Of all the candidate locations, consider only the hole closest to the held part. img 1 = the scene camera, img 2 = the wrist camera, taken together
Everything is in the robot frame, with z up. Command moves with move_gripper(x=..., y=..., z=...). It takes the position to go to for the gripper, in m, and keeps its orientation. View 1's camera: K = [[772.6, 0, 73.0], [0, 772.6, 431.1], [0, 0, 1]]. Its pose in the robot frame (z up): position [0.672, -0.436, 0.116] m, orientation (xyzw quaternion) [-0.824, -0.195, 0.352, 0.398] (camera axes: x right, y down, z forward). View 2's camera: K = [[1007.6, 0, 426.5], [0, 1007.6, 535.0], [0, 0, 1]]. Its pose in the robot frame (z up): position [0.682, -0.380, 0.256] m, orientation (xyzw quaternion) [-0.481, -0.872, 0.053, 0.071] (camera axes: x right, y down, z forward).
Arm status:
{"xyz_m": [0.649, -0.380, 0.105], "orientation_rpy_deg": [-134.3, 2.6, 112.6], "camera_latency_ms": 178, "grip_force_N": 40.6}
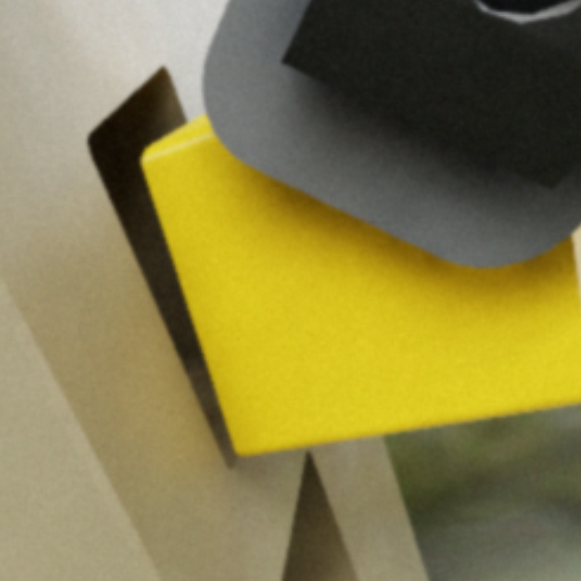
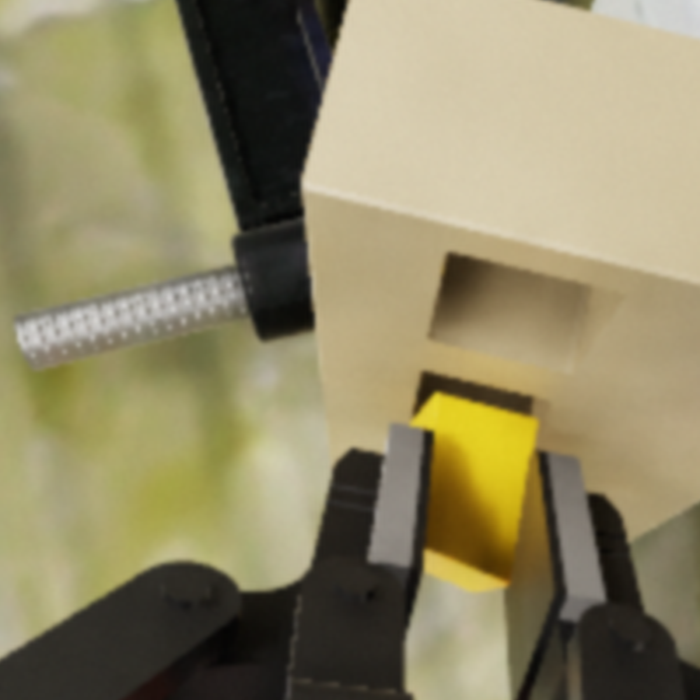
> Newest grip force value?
40.6 N
